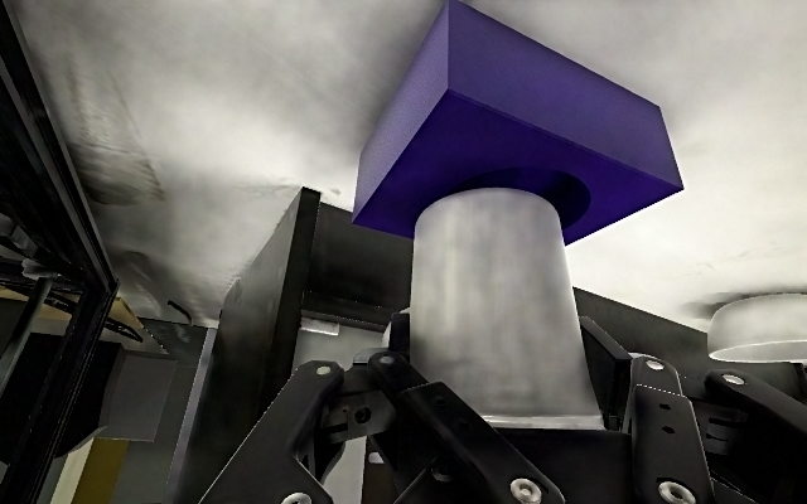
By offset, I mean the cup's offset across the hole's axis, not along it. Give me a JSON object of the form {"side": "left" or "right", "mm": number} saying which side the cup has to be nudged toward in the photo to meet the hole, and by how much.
{"side": "right", "mm": 12.2}

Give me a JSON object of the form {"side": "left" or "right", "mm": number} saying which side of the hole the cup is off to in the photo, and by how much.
{"side": "left", "mm": 12.2}

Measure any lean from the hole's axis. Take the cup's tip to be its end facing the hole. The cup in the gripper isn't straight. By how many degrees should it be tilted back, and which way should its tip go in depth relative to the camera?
2°, tip away from the camera
